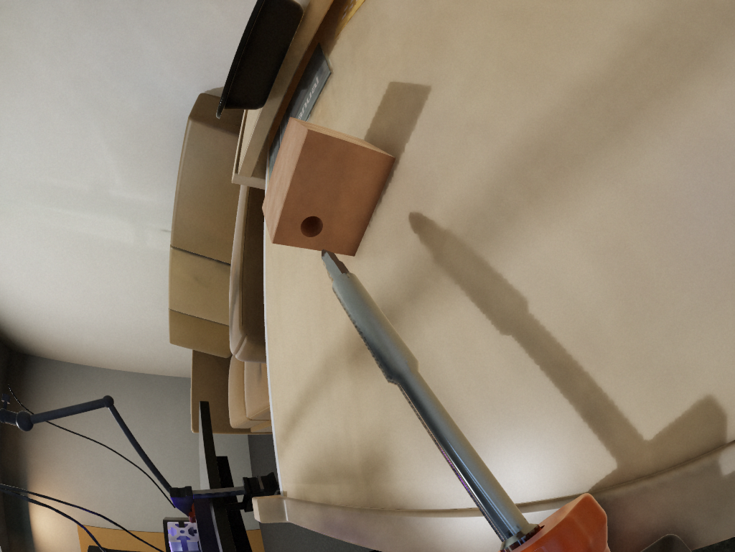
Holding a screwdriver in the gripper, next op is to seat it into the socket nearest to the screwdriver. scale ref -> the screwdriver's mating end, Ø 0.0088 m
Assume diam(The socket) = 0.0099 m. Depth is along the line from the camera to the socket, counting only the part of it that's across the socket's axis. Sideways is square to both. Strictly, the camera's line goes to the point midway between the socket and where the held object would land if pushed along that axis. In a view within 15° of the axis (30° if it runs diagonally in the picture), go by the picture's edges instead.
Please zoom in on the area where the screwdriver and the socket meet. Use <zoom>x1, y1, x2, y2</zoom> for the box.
<zoom>270, 200, 390, 320</zoom>
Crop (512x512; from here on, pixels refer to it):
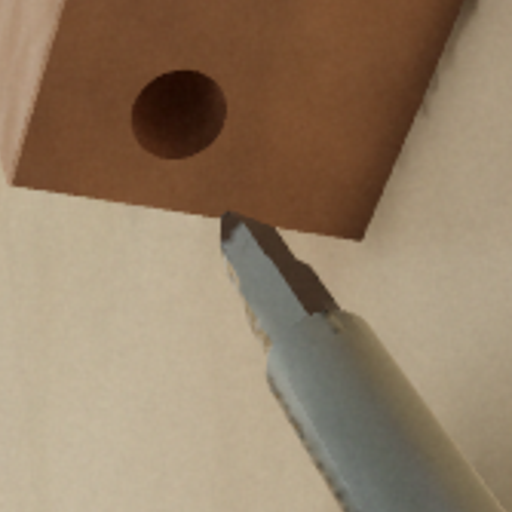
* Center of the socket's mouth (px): [179, 115]
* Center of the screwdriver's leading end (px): [228, 216]
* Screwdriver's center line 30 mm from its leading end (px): [362, 422]
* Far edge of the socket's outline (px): [199, 152]
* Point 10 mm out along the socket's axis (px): [204, 160]
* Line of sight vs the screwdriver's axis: 34°
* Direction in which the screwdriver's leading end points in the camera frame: [-0.41, -0.53, 0.74]
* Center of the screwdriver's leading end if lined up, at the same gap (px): [241, 227]
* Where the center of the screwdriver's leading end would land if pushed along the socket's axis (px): [167, 105]
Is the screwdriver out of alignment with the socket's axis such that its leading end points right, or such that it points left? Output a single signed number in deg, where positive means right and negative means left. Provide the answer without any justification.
-2
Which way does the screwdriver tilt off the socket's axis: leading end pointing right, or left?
Left
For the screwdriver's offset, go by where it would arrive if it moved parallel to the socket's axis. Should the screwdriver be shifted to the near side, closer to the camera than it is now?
No
